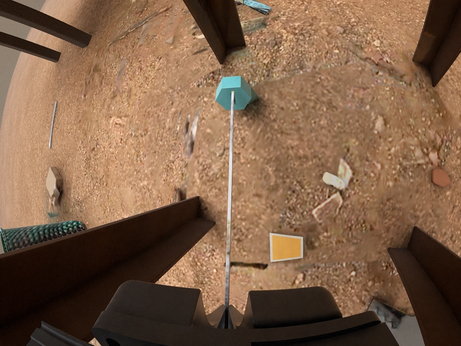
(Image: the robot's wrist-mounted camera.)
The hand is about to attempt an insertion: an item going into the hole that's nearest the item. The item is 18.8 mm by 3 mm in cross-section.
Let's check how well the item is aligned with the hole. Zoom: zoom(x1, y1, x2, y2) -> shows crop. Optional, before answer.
zoom(190, 60, 290, 160)
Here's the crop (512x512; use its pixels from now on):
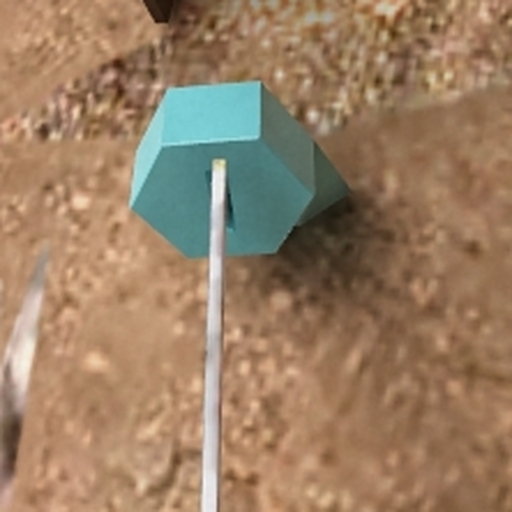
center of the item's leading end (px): [219, 191]
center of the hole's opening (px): [221, 201]
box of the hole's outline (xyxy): [204, 168, 236, 232]
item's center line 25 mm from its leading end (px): [217, 270]
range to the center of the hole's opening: 25.4 cm
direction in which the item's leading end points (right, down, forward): [0.03, -0.88, 0.47]
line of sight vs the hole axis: 43°
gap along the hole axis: 8.5 mm
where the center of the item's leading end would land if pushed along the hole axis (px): [221, 166]
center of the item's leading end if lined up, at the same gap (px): [219, 226]
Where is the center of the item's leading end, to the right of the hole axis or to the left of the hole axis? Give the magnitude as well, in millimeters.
0.5 mm left
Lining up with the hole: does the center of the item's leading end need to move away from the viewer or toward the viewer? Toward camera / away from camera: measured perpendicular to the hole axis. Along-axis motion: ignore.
away
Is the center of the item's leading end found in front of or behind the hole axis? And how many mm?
11.4 mm in front
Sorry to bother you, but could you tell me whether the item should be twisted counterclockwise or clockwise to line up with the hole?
Counterclockwise
